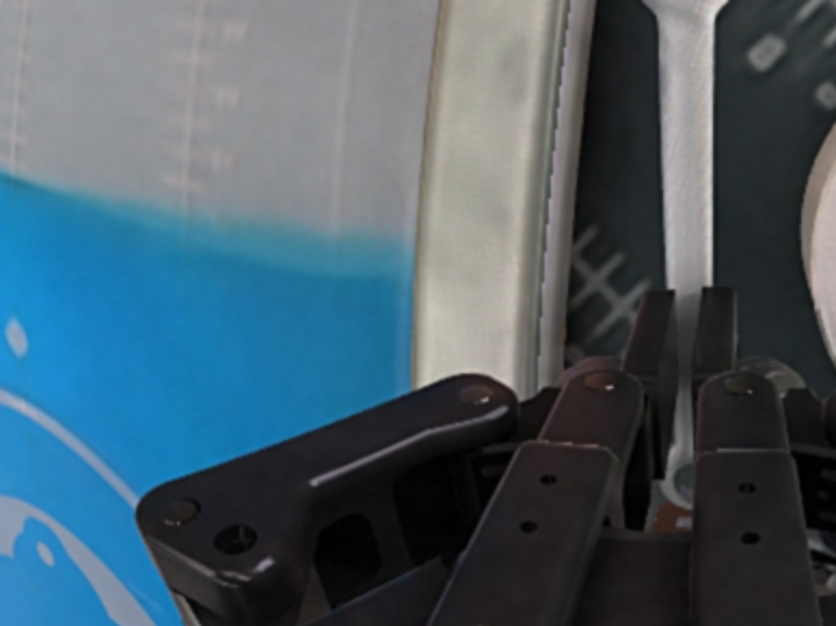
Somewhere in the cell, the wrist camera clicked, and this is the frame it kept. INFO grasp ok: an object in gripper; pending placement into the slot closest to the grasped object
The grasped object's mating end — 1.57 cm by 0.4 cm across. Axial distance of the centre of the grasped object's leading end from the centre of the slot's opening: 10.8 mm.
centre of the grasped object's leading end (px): (695, 504)
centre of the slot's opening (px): (714, 522)
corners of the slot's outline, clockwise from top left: (681, 517), (749, 518), (748, 527), (679, 526)
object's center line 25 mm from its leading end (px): (692, 414)
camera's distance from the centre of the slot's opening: 20.6 cm
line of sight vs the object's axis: 53 degrees
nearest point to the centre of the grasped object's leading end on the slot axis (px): (713, 484)
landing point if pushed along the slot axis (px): (697, 543)
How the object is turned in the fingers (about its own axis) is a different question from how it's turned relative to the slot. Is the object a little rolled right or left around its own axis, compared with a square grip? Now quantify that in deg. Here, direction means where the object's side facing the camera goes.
2 degrees right
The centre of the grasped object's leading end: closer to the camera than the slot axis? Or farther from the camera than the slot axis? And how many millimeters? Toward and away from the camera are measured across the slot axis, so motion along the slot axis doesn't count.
11 mm closer
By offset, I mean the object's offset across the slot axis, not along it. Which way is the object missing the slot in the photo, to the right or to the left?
It's missing it to the left.
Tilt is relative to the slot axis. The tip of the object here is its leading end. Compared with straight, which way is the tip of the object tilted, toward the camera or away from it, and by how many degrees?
Away from the camera, 10°
